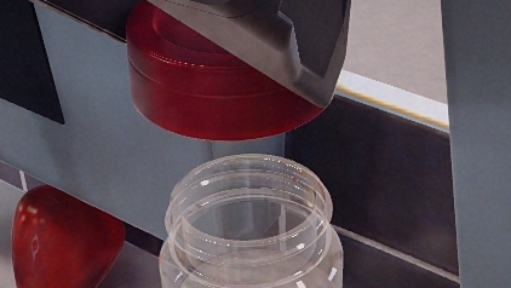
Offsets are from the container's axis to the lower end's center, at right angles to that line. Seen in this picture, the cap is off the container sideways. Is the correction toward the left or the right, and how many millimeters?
Toward the right, 2 mm

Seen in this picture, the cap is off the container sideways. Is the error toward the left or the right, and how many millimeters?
Toward the left, 2 mm
